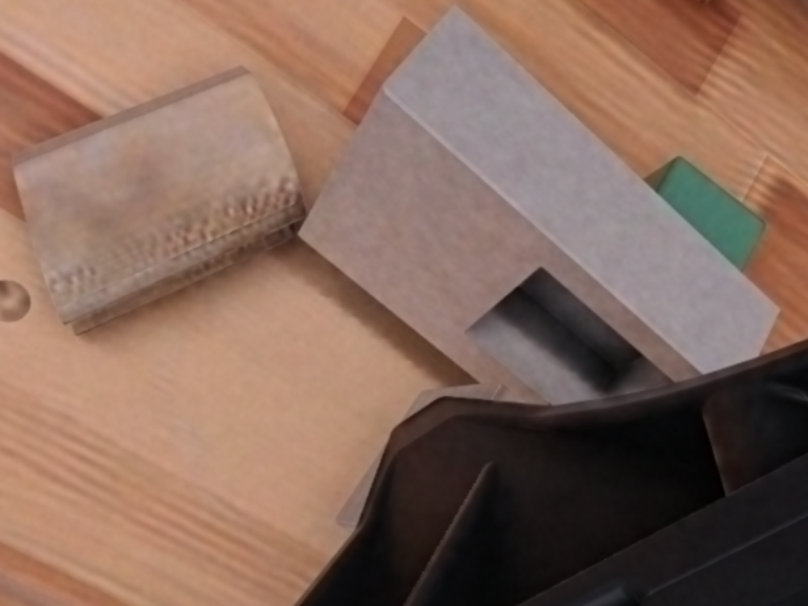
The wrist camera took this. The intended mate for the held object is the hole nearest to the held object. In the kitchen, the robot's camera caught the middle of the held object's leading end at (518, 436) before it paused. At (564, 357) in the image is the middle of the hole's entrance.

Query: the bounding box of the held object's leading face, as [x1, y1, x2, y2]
[421, 379, 623, 487]

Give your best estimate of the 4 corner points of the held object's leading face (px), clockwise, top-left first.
(421, 389), (504, 379), (623, 487), (530, 481)

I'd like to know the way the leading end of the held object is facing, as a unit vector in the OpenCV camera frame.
[0.50, -0.82, 0.29]

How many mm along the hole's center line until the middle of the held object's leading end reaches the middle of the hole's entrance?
20.8 mm

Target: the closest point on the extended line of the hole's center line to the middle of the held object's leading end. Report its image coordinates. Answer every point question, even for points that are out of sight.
(514, 439)

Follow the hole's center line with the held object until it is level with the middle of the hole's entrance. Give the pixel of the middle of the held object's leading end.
(569, 353)

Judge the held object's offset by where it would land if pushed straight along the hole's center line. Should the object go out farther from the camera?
Yes

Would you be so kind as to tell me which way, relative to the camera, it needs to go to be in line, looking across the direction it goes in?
Away from the camera

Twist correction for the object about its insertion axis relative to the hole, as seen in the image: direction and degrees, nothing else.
counterclockwise 12°

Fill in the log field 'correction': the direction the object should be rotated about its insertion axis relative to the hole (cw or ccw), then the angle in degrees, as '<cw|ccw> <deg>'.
ccw 12

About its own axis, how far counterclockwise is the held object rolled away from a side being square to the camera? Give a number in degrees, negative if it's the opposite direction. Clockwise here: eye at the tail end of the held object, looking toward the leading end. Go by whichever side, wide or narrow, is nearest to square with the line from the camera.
-27

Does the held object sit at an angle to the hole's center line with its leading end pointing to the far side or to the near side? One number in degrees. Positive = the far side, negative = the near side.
-9
